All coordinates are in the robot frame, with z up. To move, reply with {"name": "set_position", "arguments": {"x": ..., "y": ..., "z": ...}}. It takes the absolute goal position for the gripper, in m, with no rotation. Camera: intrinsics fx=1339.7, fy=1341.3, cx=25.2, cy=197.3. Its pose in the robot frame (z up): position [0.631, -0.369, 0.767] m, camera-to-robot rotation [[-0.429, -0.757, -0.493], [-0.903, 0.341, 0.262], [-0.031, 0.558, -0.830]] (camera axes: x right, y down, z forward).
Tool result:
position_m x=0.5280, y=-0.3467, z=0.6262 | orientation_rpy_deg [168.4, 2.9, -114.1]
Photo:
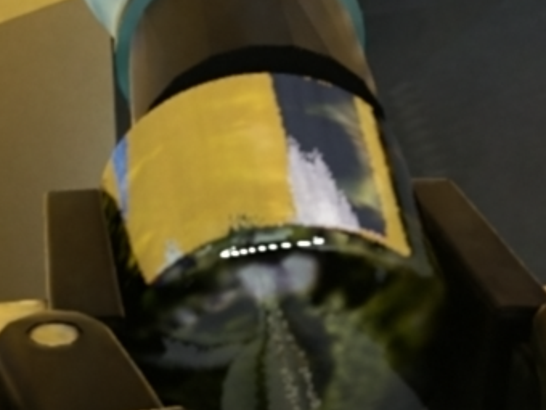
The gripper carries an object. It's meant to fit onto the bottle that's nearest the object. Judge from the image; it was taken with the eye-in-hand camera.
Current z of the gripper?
0.6262 m
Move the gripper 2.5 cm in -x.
{"name": "set_position", "arguments": {"x": 0.5030, "y": -0.3467, "z": 0.6262}}
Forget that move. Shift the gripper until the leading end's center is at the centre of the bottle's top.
{"name": "set_position", "arguments": {"x": 0.5278, "y": -0.3491, "z": 0.6182}}
